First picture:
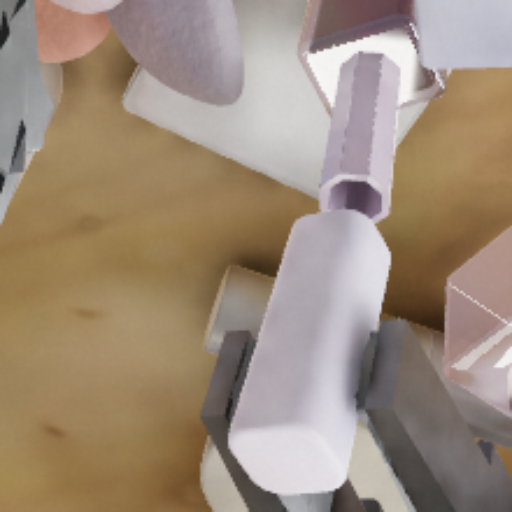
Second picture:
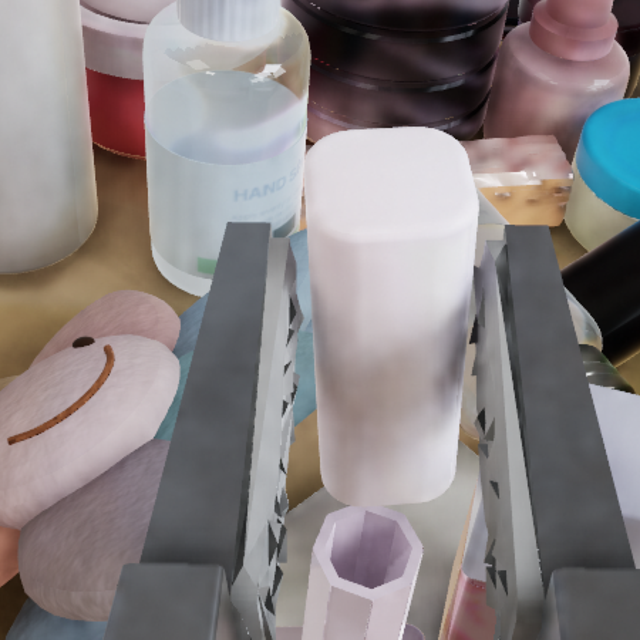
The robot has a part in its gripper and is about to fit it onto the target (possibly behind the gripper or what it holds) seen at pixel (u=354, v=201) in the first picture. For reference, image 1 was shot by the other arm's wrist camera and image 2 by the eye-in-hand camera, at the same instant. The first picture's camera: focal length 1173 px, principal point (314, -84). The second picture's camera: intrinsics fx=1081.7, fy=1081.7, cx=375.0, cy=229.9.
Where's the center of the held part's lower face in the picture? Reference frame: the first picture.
(341, 243)
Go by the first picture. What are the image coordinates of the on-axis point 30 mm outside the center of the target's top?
(337, 324)
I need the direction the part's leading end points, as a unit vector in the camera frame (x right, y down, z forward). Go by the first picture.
[0.21, -0.52, 0.83]
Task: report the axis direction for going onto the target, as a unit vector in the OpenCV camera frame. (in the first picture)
[0.12, -0.48, 0.87]
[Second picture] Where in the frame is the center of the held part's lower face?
(385, 449)
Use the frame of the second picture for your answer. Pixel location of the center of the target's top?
(368, 548)
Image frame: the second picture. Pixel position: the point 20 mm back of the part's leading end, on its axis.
(387, 340)
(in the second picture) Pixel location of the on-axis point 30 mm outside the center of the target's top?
(395, 399)
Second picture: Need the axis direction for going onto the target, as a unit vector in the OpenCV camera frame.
[-0.10, 0.74, 0.66]
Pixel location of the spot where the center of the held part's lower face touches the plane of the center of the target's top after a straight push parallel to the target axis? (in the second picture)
(372, 520)
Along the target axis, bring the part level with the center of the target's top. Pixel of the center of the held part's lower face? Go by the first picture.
(349, 184)
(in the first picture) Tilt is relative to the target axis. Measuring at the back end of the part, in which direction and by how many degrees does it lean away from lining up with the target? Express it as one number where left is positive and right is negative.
+5°
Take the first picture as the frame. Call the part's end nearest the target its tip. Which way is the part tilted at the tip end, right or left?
Right
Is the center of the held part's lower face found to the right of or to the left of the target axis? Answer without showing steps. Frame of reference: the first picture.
left
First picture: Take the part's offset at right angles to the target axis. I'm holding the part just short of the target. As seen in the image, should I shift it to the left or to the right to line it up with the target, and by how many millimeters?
To the right, 1 mm
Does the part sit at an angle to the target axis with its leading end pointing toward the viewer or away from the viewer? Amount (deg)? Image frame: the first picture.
3° toward
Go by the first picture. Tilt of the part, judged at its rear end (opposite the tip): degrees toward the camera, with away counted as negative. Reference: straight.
-3°
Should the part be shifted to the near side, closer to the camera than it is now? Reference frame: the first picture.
No
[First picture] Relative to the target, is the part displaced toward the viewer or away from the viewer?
Toward the viewer
